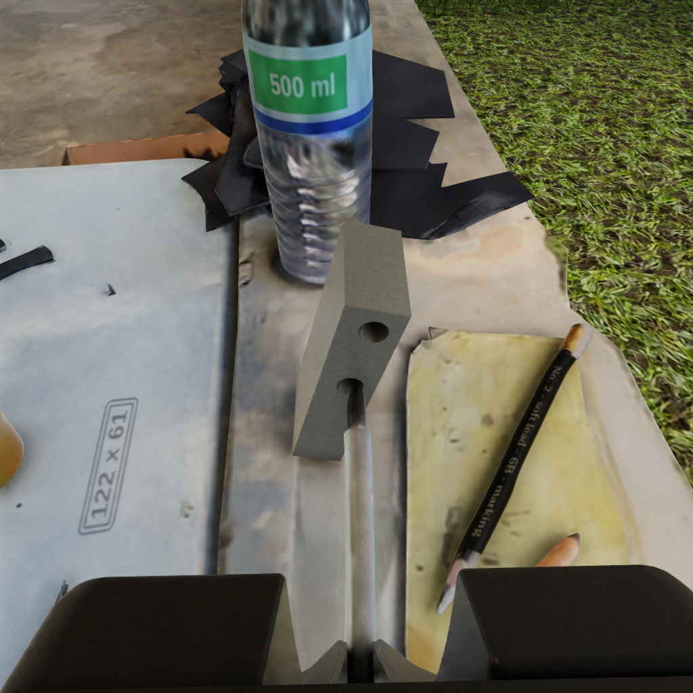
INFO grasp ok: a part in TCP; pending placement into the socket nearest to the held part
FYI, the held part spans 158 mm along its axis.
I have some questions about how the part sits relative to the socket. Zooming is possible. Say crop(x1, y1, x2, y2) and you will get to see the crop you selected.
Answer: crop(300, 360, 410, 470)
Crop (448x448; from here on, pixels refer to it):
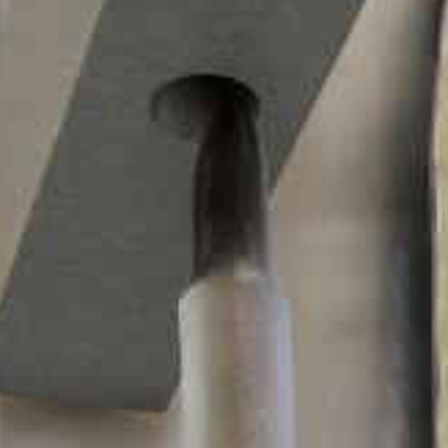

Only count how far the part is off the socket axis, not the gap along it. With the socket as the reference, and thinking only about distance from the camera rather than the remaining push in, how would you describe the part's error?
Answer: Closer to the camera than the target

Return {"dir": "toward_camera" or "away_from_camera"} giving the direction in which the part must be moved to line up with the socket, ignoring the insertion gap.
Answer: {"dir": "away_from_camera"}

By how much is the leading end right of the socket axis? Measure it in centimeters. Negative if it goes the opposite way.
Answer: 0.3

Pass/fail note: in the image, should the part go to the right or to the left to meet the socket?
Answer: To the left

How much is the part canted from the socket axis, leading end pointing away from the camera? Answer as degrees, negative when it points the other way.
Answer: 4

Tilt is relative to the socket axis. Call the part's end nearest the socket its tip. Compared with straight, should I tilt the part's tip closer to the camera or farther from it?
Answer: Closer to the camera.

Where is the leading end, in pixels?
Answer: [233, 109]

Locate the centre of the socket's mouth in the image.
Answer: [203, 109]

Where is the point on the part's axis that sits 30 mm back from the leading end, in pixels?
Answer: [234, 374]

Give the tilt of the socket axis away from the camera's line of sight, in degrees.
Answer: 53 deg

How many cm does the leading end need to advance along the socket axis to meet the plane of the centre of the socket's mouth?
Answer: 0.2 cm

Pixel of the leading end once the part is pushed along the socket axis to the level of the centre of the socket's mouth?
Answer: [232, 95]

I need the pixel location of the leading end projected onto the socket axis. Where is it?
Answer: [203, 123]
